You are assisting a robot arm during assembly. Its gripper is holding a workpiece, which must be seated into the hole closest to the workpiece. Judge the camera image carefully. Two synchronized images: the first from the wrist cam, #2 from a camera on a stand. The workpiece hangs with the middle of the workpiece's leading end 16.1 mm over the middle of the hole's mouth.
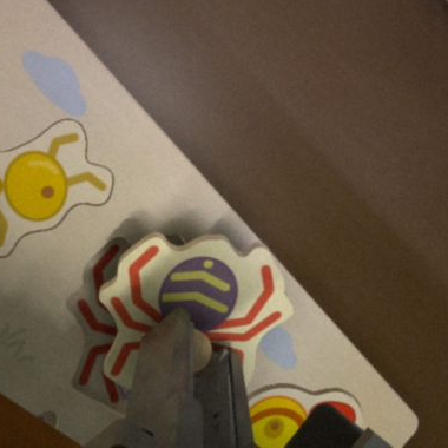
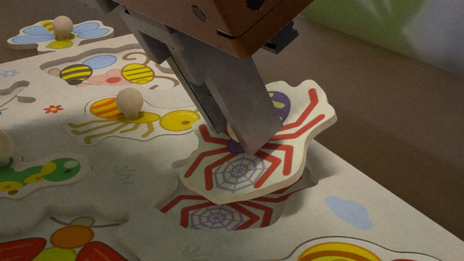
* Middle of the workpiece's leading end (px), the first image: x=193, y=318
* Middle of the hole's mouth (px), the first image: x=156, y=324
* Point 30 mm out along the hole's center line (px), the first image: x=182, y=359
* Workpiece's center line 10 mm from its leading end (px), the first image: x=195, y=337
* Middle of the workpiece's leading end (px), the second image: x=258, y=139
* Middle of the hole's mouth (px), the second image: x=236, y=182
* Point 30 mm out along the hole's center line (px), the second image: x=232, y=113
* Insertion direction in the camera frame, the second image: [0.05, 0.88, 0.47]
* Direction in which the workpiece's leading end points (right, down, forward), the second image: [0.34, 0.72, 0.61]
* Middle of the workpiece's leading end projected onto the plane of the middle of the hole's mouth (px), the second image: x=259, y=175
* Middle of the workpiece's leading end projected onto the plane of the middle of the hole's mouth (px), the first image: x=178, y=302

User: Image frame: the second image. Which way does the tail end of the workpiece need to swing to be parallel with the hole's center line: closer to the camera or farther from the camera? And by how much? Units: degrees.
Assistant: 12 deg farther

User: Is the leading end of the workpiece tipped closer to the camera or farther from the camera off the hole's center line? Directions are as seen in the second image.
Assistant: Farther

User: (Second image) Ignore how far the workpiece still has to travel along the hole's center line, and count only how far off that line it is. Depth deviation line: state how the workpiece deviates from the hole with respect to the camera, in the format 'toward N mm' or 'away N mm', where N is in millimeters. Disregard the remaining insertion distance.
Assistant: away 5 mm

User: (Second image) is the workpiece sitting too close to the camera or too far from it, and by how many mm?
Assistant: too far from the camera, 5 mm

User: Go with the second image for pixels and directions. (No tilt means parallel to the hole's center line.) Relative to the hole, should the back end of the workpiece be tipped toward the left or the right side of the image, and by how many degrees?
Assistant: Toward the right side, 17 degrees
